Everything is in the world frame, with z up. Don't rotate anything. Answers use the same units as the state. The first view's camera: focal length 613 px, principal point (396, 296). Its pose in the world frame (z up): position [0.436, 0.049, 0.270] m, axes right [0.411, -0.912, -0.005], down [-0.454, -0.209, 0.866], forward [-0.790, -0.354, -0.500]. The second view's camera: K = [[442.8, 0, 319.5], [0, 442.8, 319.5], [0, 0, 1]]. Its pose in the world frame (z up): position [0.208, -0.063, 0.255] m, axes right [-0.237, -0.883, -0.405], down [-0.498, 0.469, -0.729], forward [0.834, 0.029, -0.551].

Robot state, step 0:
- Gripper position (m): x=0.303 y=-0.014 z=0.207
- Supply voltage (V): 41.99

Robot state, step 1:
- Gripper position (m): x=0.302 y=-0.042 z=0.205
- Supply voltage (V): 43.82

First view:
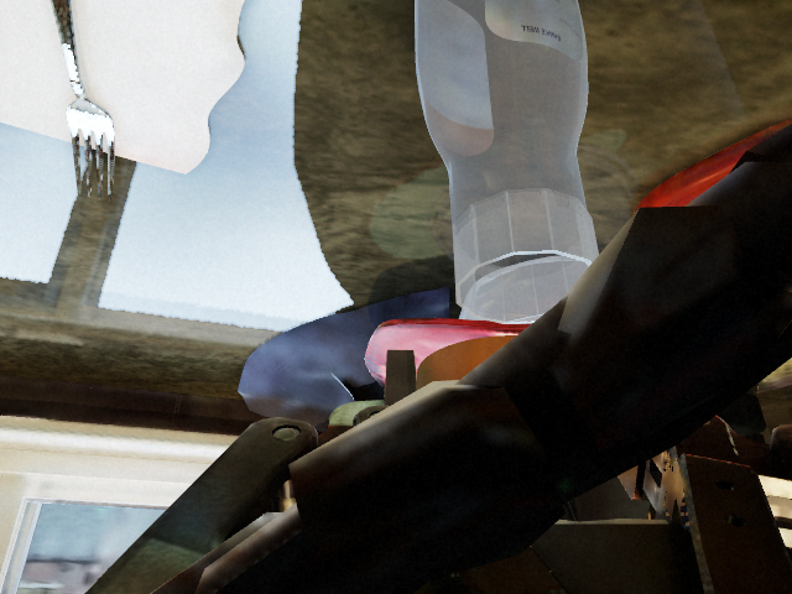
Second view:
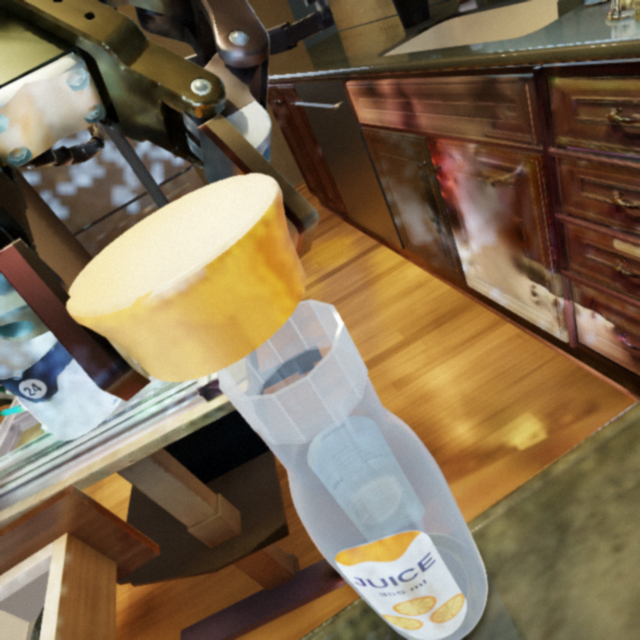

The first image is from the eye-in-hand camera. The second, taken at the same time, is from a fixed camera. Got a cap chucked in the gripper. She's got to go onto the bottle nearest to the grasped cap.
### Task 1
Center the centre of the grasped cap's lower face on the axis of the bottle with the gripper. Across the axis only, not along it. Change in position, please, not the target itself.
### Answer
x=0.009 y=-0.005 z=0.000
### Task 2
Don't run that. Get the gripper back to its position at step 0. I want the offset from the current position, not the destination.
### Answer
x=0.001 y=0.028 z=0.002
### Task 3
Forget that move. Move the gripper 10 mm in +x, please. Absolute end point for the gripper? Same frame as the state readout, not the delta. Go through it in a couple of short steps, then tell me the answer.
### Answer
Now at x=0.302 y=-0.042 z=0.205
Move by x=0.010 y=0.000 z=0.000
x: 0.302 + 0.010 = 0.312
y: -0.042 + 0.000 = -0.042
z: 0.205 + 0.000 = 0.205
Answer: x=0.312 y=-0.042 z=0.205
